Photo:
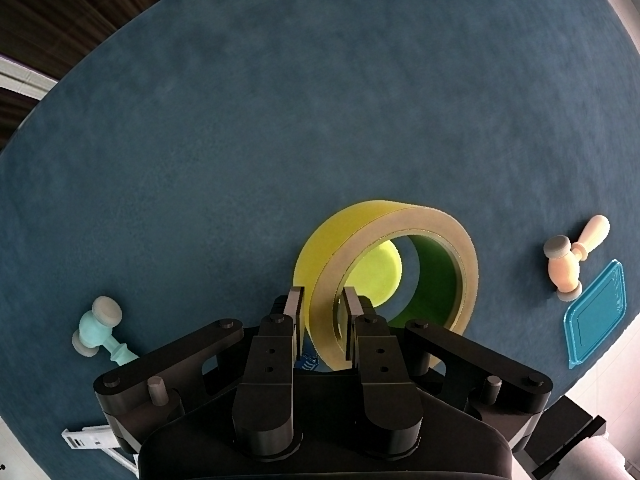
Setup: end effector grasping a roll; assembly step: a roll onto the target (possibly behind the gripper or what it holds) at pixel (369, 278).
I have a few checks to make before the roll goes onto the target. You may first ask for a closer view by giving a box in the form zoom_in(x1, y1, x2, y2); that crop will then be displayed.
zoom_in(220, 110, 490, 380)
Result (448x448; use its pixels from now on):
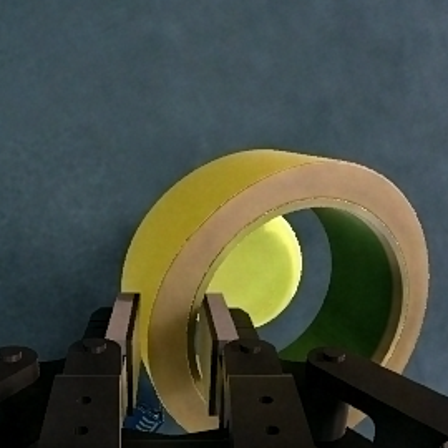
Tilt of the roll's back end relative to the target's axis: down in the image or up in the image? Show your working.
Leading end at (250, 278)
30 mm back along its center line: (283, 303)
If it were straight, that would be at (268, 298)
The difference has a component of 6.6 px down in the image
At about 2.77 px/mm, that's 6.6 / 2.77 = 2.4 mm
Its back end leans asin(2.4 / 30) = 5° that way, so its leading end points up in the image
Answer: down
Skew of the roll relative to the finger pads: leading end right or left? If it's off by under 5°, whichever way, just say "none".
left
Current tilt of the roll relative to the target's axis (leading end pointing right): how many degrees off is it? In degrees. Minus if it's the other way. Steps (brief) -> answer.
Leading end at (250, 278)
30 mm back along its center line: (283, 303)
If it were straight, that would be at (268, 298)
The difference has a component of 15.9 px right
At about 2.78 px/mm, that's 15.9 / 2.78 = 5.7 mm
Its back end leans asin(5.7 / 30) = 11° that way, so its leading end points left
Answer: -11
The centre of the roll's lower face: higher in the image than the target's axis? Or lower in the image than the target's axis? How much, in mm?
higher, 3.2 mm
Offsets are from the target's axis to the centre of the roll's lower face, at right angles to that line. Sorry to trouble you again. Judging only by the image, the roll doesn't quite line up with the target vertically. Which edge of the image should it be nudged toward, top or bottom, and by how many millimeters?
Bottom, 3.2 mm
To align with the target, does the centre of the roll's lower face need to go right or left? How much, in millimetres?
right, 0.9 mm
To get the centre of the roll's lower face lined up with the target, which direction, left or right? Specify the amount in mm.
right, 0.9 mm
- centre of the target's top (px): (247, 279)
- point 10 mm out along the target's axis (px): (252, 285)
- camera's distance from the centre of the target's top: 21.6 cm
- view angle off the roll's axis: 29°
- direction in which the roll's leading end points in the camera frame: [-0.23, -0.18, 0.96]
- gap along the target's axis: 11.4 mm
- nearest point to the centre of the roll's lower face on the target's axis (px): (252, 285)
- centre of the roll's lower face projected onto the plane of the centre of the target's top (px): (245, 272)
